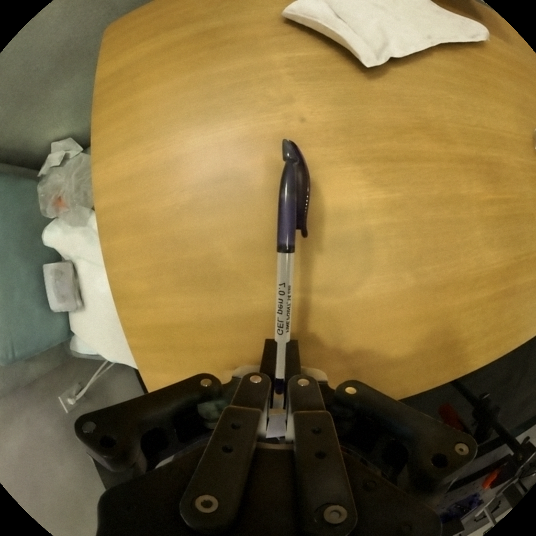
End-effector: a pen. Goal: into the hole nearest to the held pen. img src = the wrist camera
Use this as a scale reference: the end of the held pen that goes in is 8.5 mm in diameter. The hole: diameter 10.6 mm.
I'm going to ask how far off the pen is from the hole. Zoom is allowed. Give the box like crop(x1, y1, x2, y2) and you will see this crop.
crop(220, 330, 320, 430)
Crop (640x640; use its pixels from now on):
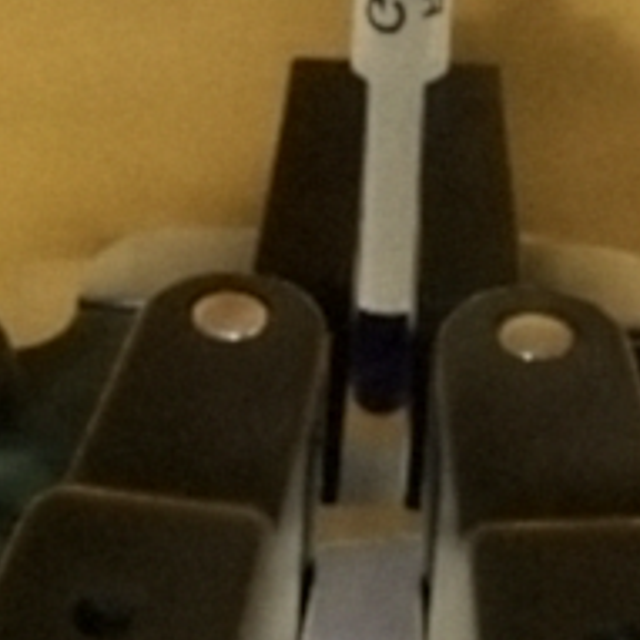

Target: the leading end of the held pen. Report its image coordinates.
(379, 406)

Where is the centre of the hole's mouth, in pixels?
(355, 470)

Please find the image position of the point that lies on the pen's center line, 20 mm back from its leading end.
(390, 244)

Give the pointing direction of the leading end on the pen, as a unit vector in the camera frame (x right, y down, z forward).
[-0.03, 0.98, 0.17]

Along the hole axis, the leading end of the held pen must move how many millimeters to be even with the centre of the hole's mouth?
3.6 mm

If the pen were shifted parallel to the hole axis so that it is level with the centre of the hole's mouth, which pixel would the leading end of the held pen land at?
(377, 433)

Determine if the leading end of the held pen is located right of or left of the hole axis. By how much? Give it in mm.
1.8 mm right

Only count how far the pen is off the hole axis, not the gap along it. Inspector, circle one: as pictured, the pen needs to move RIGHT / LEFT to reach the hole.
Left

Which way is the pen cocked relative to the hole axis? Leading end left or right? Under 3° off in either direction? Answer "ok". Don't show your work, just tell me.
ok

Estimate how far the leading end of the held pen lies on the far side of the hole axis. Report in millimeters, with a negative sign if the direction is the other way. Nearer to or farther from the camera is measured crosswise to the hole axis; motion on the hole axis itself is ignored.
6.0

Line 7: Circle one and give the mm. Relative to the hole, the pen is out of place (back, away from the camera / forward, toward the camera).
Back, away from the camera, 6.0 mm
